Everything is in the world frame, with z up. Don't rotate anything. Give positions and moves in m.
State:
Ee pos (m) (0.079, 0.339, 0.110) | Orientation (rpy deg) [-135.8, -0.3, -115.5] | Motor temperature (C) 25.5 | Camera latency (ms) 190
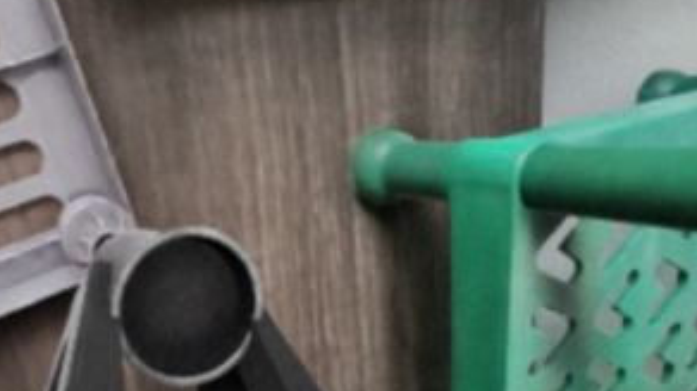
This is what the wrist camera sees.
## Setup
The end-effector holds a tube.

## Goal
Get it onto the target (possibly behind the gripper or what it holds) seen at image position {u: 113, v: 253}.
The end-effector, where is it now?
(0.079, 0.339, 0.110)
